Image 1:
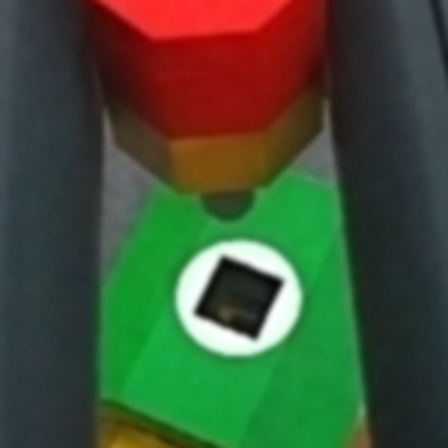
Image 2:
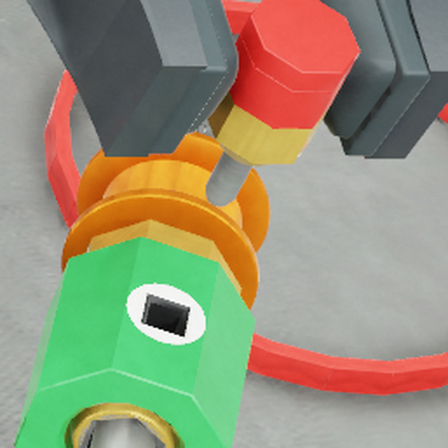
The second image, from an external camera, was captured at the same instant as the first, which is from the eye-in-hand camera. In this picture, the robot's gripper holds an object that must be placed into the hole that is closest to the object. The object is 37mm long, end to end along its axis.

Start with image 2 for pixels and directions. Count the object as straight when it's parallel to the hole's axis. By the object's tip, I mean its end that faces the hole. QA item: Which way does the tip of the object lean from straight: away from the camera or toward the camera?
The tip leans 2° away from the camera.

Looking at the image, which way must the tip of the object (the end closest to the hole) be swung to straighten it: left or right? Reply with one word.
right

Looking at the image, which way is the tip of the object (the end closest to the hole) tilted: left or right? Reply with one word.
left

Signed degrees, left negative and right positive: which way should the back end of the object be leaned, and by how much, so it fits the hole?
-3°

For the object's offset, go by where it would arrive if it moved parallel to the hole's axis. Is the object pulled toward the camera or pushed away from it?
pushed

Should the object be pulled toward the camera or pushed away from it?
pulled

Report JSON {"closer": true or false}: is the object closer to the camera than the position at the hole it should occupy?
{"closer": false}
